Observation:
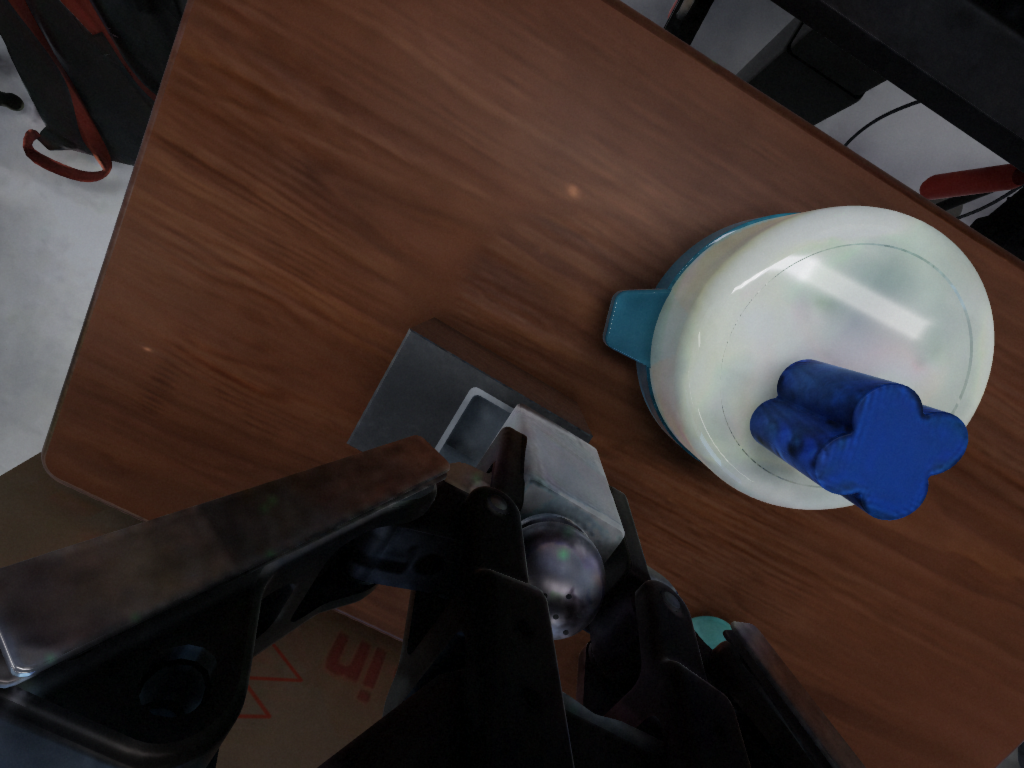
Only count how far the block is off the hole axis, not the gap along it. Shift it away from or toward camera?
Away

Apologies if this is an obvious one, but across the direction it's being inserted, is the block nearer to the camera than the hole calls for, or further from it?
nearer

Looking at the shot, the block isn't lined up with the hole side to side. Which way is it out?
Right
